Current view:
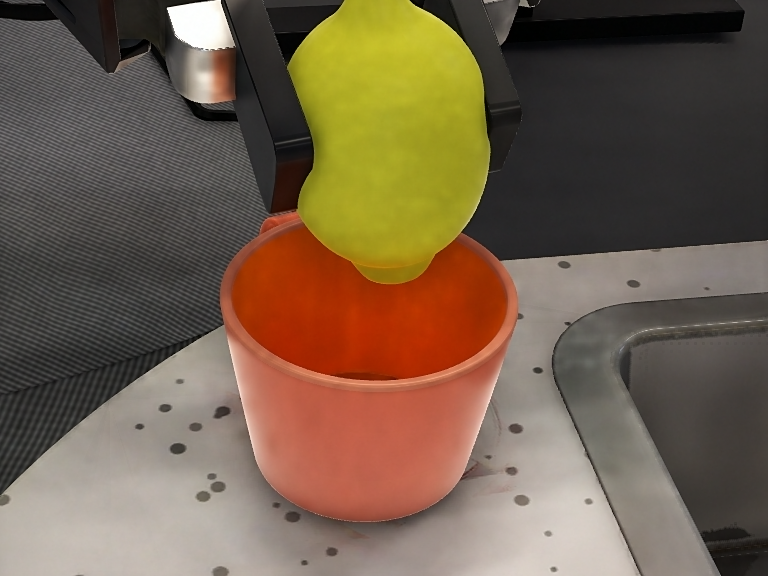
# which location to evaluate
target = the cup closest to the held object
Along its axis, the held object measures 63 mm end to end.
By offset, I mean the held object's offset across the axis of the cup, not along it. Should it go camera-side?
Yes.
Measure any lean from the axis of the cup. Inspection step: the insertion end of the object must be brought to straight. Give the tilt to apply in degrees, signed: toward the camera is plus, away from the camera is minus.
-2.5°
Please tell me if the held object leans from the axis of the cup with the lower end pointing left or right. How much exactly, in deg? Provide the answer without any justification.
right, 6.3°
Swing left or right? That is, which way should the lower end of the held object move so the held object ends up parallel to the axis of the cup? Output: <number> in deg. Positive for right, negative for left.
-6.3
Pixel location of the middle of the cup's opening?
[369, 290]
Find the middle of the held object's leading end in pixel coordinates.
[394, 273]
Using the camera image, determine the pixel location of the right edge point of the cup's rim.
[507, 298]
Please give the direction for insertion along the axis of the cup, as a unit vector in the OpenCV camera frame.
[-0.05, 0.81, 0.59]
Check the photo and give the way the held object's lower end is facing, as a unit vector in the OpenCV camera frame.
[0.06, 0.83, 0.55]
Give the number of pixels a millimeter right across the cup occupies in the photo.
5.1
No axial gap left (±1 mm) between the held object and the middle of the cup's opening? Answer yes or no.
yes
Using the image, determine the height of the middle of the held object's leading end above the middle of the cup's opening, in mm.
0.4 mm
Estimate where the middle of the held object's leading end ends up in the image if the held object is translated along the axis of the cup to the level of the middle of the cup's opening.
[394, 274]
